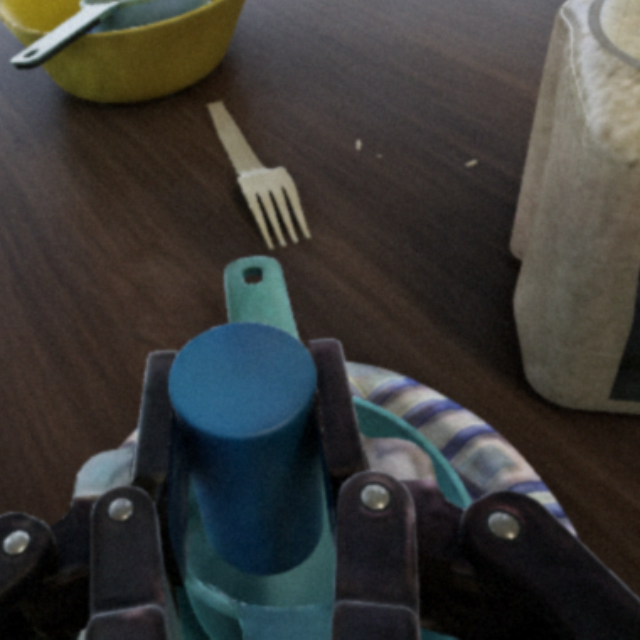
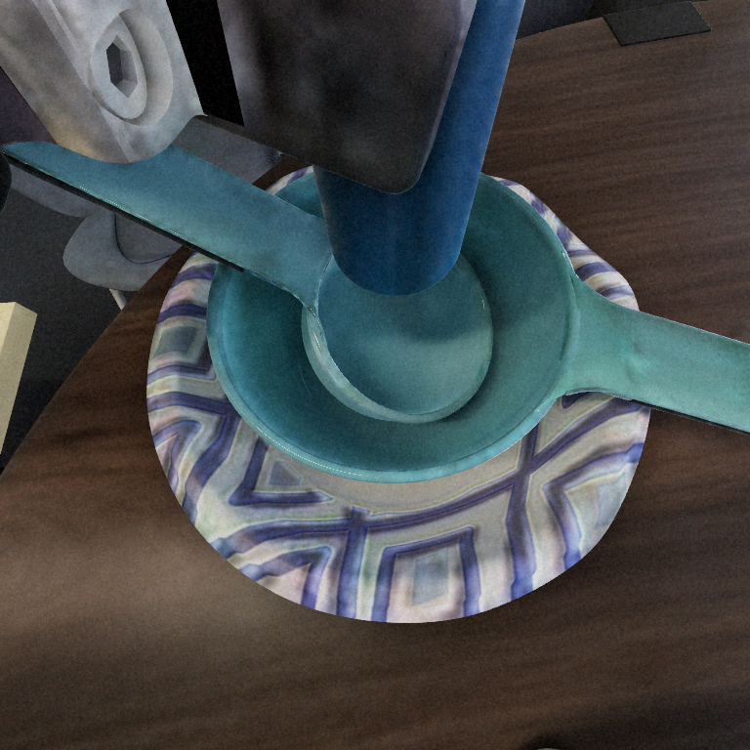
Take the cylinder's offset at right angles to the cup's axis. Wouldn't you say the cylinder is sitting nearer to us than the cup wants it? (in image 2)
No
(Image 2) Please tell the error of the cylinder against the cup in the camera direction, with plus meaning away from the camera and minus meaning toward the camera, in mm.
+9.4 mm
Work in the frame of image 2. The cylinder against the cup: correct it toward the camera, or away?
toward the camera
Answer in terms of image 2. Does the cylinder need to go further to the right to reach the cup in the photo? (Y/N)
N
